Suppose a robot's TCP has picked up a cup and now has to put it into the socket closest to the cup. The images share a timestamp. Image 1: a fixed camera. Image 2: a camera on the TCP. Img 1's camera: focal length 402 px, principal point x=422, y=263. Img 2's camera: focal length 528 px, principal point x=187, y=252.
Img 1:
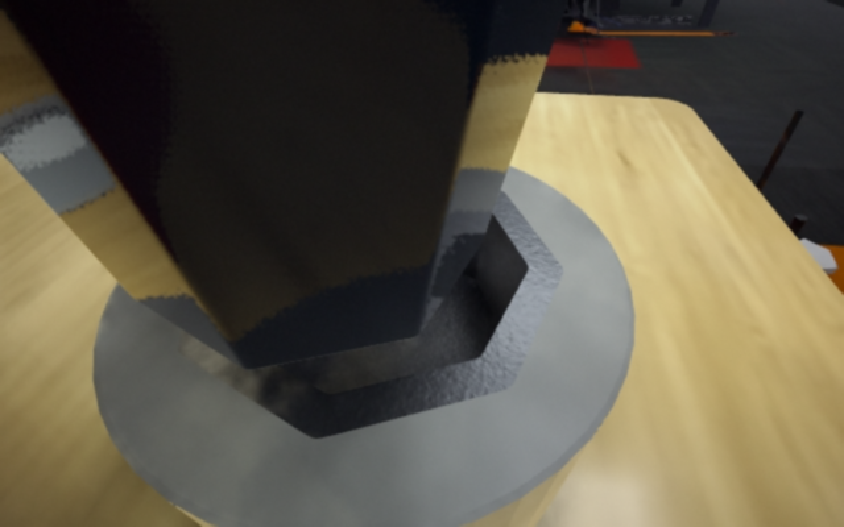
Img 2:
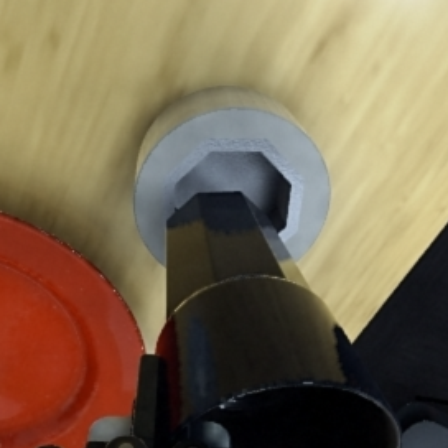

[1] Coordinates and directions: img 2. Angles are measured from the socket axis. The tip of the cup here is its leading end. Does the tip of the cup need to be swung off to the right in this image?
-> Yes.
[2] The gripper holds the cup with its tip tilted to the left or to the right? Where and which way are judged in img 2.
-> The tip is tilted to the left.
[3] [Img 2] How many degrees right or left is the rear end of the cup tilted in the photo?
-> 2° right.
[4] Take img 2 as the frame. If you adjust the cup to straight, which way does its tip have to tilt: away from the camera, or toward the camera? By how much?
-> Away from the camera, 6 degrees
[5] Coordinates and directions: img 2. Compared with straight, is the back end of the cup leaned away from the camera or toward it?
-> Away from the camera
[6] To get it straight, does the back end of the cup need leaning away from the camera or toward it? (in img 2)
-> Toward the camera
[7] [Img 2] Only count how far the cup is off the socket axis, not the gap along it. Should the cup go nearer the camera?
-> Yes
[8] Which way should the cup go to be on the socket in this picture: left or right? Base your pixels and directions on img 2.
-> right
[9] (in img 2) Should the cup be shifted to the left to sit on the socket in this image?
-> No
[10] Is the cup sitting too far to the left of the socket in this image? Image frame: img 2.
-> Yes
